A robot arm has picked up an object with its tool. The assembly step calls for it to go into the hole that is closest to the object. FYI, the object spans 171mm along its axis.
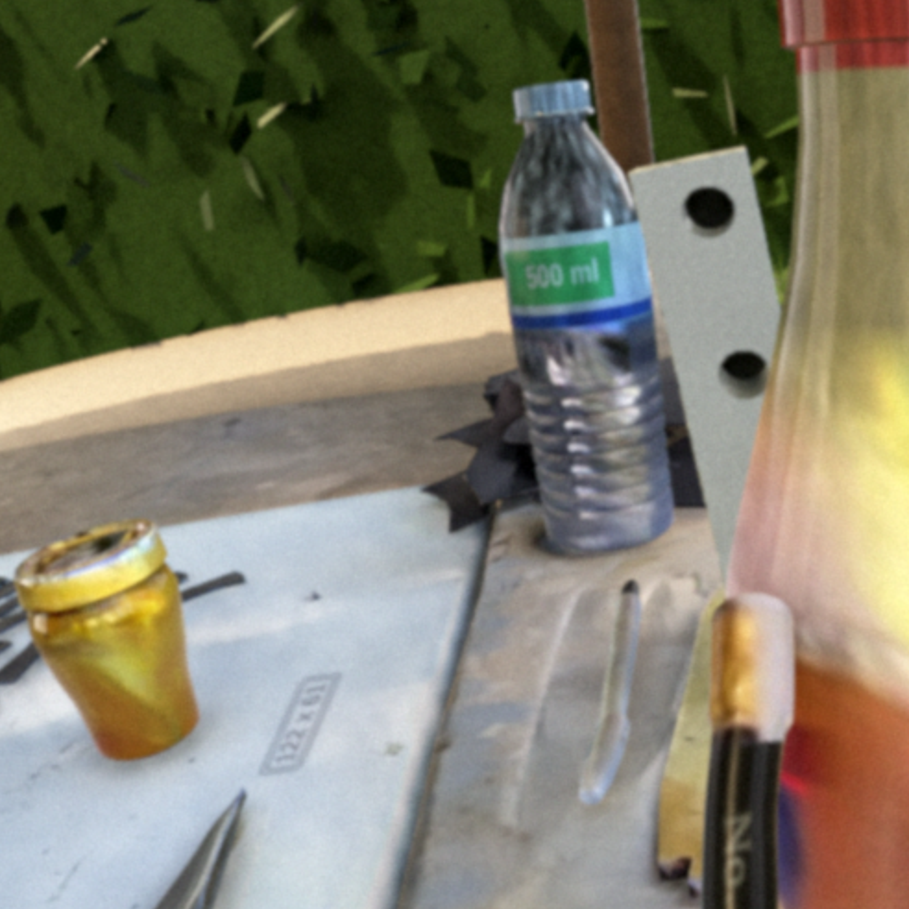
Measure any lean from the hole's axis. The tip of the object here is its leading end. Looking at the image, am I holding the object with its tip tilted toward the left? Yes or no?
Yes

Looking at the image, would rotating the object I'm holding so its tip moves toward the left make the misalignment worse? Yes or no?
Yes

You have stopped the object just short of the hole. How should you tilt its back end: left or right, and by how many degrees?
Left, 1.7°

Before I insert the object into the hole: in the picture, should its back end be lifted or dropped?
Lifted
